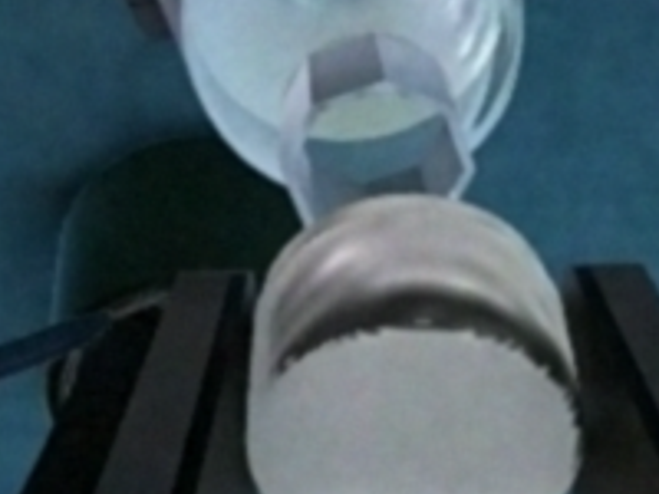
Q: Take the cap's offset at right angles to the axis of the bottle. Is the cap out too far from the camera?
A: No

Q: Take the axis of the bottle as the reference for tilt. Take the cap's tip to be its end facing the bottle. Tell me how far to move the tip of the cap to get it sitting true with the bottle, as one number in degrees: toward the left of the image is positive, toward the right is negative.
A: 4°
